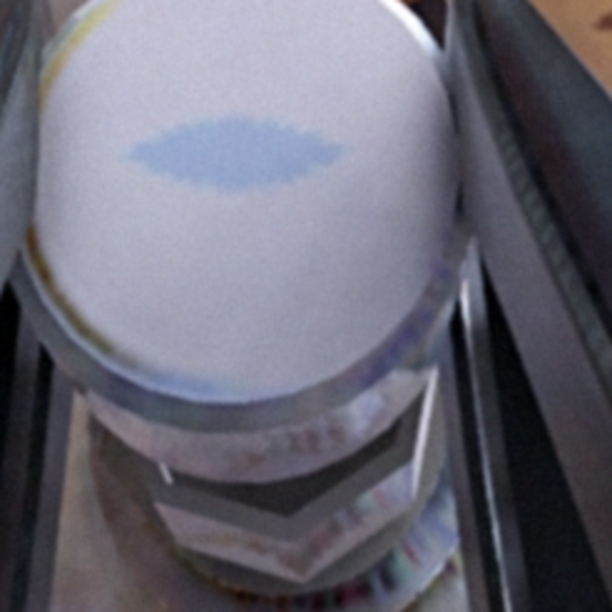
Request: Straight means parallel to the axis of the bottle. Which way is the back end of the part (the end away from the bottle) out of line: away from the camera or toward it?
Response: Toward it

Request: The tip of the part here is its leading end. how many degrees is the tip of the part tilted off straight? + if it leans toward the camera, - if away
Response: -5°

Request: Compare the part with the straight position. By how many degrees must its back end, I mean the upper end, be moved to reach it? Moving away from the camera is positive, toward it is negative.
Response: +5°

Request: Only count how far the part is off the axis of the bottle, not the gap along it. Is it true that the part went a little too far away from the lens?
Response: Yes

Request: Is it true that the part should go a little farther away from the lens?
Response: No
